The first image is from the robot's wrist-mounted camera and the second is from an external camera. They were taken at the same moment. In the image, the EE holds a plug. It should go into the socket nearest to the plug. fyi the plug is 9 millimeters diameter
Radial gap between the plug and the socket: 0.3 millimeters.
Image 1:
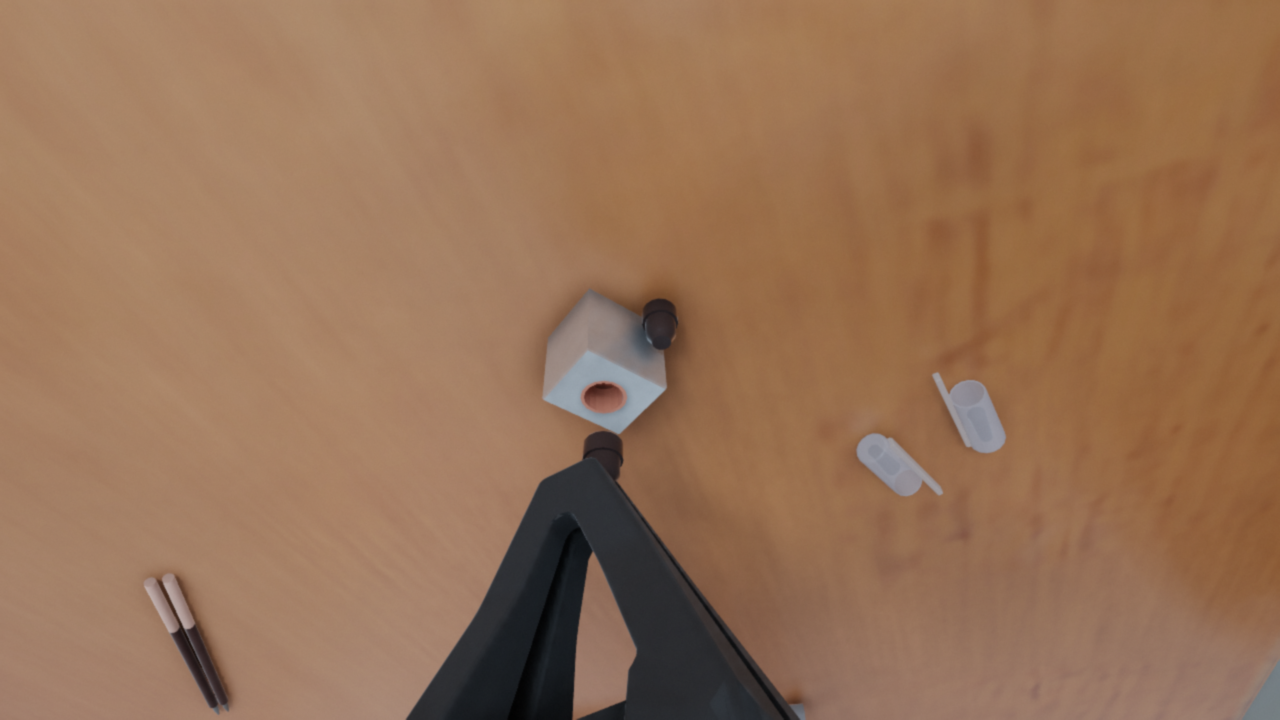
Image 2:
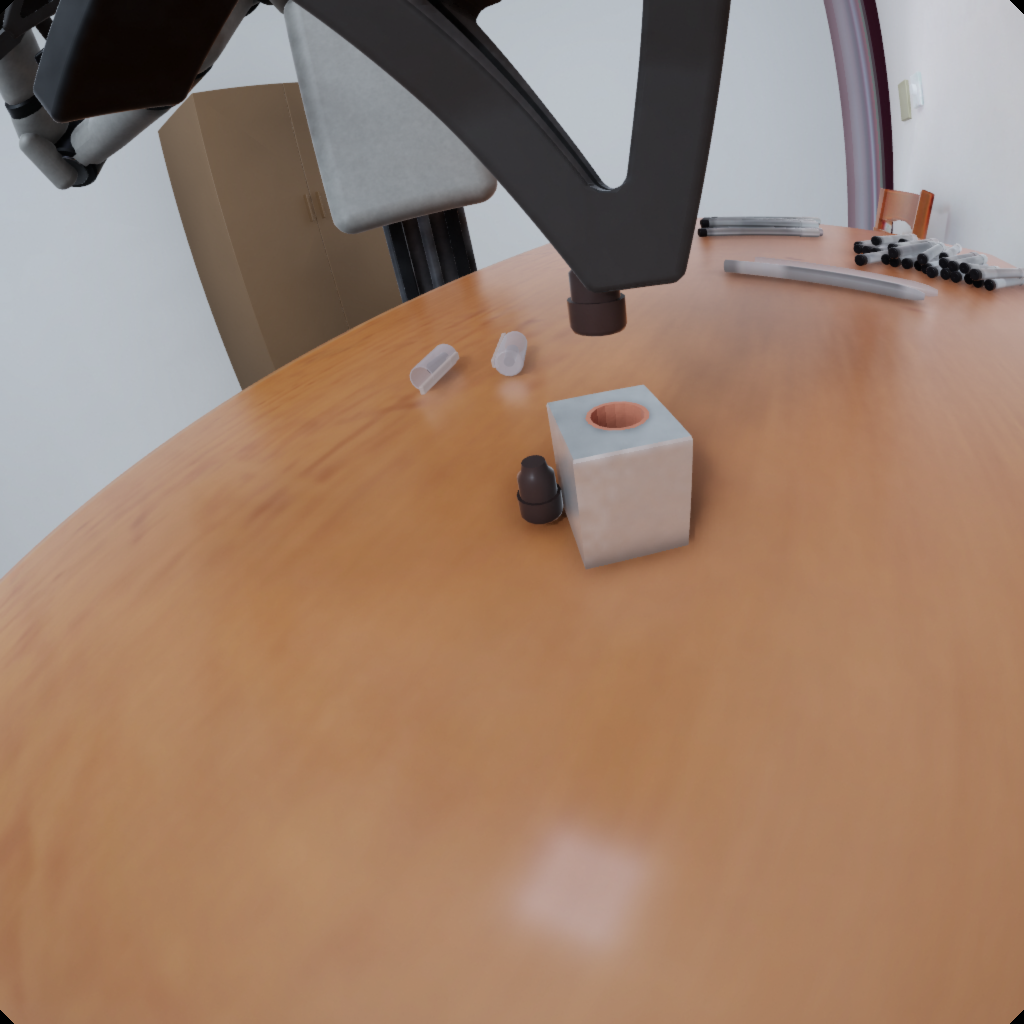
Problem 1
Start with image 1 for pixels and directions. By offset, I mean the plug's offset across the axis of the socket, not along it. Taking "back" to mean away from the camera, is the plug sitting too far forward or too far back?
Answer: too far forward
